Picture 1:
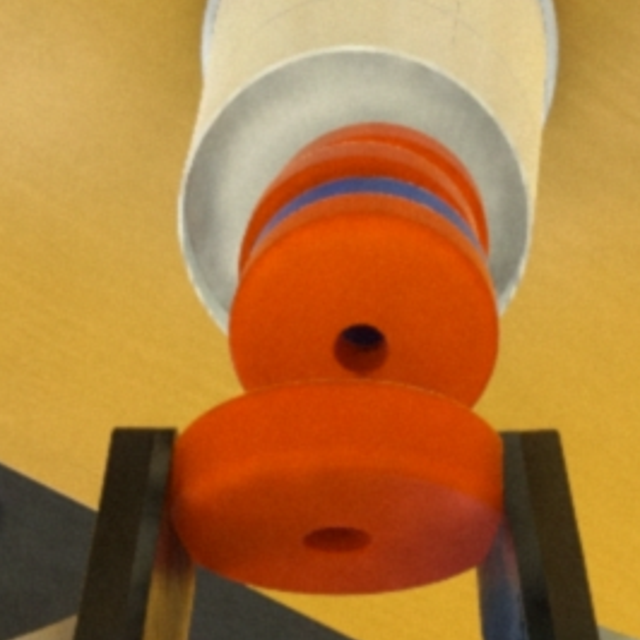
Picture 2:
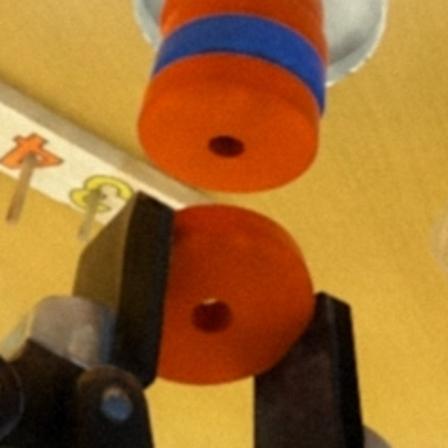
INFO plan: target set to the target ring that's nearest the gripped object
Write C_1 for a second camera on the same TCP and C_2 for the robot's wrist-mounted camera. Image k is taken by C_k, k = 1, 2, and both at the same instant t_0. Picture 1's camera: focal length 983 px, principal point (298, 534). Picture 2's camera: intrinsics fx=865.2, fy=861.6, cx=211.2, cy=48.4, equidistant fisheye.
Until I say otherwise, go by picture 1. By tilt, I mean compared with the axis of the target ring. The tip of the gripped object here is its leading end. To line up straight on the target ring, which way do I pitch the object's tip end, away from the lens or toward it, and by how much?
Away from the lens, 27°
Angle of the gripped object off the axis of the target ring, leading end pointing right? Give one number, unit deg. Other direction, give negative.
-6
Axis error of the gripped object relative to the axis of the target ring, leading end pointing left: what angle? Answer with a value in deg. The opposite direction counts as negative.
6
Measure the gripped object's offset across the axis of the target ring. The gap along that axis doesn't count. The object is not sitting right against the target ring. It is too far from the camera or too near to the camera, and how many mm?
Too near to the camera, by 1.9 mm.
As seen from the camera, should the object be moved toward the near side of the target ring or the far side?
far
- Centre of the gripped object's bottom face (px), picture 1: (337, 461)
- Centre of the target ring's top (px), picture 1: (361, 350)
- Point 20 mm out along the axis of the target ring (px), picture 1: (352, 429)
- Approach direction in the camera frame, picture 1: [0.10, -0.63, 0.77]
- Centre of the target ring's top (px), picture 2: (226, 147)
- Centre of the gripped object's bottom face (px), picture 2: (206, 282)
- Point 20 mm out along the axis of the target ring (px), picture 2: (214, 232)
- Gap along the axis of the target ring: 29.8 mm
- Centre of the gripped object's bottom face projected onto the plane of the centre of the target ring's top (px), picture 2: (225, 153)
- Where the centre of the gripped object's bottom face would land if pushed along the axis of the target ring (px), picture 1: (352, 337)
